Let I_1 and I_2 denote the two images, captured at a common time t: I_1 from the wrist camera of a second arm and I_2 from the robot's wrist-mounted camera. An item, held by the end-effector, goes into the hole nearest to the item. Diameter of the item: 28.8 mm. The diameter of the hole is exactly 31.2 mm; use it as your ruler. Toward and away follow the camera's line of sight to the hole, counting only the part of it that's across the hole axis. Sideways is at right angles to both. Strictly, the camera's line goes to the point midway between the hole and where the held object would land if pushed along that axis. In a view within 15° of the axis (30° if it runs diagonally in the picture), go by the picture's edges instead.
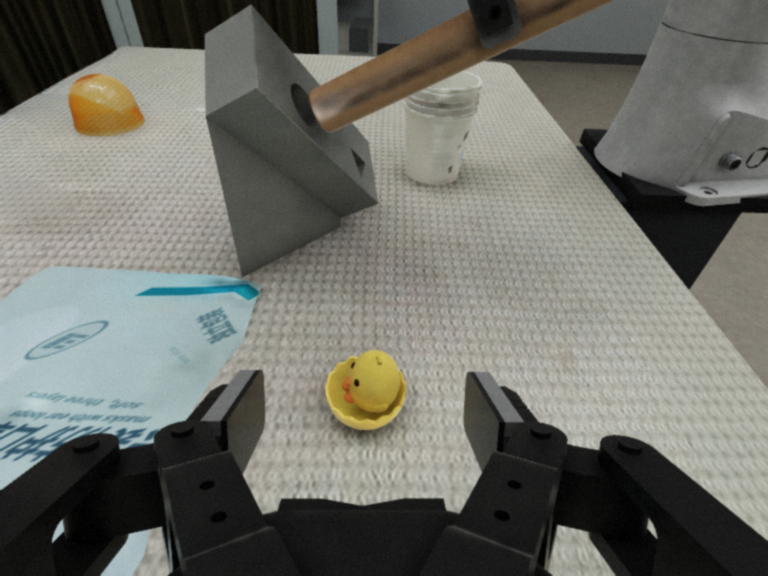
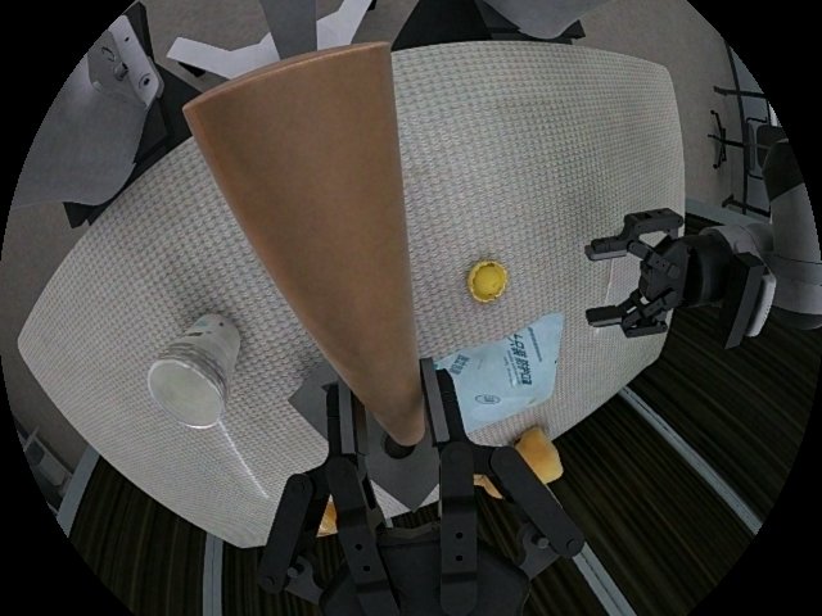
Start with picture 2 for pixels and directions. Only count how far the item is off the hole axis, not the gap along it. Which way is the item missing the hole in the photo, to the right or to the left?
It's missing it to the right.
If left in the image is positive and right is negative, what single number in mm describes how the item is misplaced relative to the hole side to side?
-9 mm
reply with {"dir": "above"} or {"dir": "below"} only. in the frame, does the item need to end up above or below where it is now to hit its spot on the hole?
{"dir": "below"}
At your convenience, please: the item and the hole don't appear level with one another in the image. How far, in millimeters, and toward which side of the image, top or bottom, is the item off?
Toward the top, 9 mm
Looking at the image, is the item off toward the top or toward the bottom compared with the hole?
It's off toward the top of the image.
